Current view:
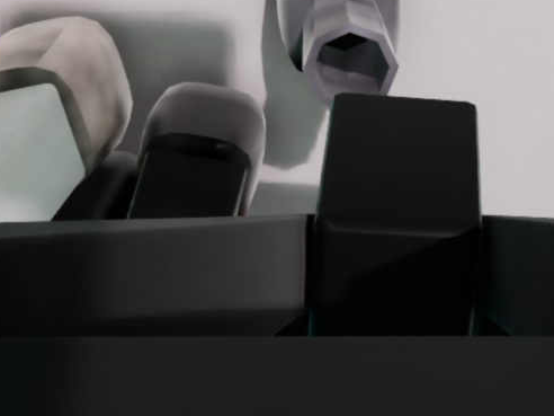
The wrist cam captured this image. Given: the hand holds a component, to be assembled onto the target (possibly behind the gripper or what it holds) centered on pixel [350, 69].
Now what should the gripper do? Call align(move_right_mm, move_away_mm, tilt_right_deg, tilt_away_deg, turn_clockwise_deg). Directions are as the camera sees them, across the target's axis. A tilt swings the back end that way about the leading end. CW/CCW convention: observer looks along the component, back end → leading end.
align(-4.2, -7.3, 7, 3, 0)

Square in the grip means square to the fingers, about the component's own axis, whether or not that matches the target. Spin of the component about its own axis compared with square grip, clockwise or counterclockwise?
clockwise
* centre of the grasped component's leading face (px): [400, 164]
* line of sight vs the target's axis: 19°
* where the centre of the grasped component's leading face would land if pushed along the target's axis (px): [385, 105]
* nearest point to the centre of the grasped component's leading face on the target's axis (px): [359, 122]
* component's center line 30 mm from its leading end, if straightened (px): [433, 295]
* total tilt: 8°
